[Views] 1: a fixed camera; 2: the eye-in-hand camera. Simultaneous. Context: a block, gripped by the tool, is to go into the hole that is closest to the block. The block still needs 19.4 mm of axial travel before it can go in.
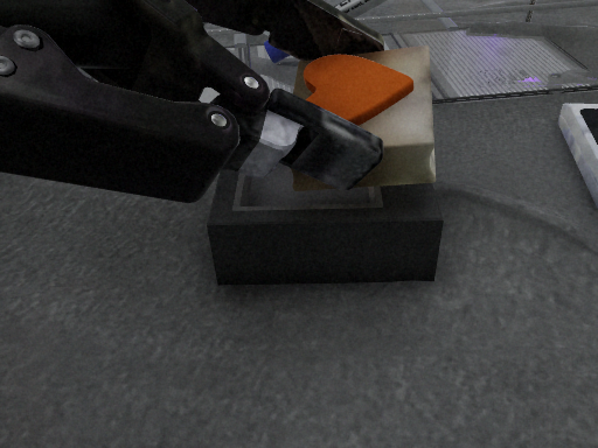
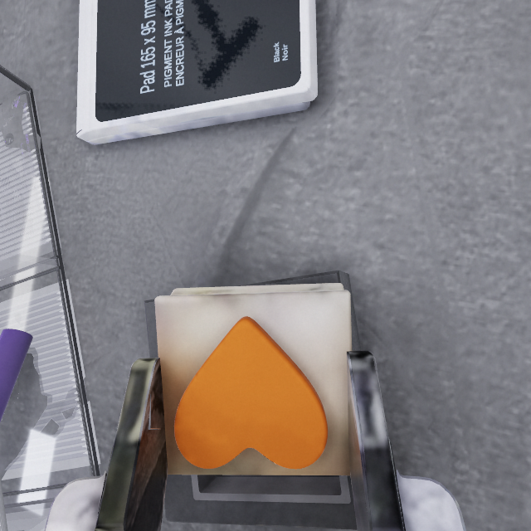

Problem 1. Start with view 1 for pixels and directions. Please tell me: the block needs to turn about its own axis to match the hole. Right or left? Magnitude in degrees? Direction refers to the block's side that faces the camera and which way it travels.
Right, 7°

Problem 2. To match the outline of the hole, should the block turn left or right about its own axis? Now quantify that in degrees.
Right, 7°

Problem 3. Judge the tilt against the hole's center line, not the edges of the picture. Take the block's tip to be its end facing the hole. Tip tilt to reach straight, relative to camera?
13° toward the camera.

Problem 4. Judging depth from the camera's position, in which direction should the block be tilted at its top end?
Away from the camera's position

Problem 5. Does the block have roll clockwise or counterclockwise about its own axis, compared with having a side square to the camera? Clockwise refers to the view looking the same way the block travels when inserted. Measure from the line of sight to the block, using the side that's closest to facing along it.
Clockwise

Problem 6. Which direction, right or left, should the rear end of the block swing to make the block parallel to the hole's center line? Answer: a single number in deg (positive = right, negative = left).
+10

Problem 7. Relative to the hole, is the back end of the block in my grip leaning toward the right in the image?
No

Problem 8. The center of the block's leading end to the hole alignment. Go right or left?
Left

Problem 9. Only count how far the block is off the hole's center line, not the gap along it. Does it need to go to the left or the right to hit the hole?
left

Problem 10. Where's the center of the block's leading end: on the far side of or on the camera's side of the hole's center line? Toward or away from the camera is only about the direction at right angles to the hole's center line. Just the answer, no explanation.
Camera's side

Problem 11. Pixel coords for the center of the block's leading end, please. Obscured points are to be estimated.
(365, 136)

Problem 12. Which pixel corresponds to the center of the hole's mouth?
(307, 166)

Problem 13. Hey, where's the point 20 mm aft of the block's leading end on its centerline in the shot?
(357, 93)

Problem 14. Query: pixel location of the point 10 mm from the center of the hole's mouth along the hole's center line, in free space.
(307, 144)

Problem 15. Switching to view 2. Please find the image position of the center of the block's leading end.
(260, 363)

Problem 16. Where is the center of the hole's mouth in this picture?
(257, 419)

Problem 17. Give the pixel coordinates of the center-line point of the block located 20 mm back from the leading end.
(253, 389)

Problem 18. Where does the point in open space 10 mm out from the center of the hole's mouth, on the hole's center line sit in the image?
(246, 428)

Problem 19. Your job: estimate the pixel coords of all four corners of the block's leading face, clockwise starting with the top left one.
(175, 287), (342, 282), (346, 439), (184, 440)

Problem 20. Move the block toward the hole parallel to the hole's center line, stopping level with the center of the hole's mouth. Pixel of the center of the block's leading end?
(279, 354)

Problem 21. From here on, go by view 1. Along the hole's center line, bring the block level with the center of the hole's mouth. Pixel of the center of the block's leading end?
(363, 180)
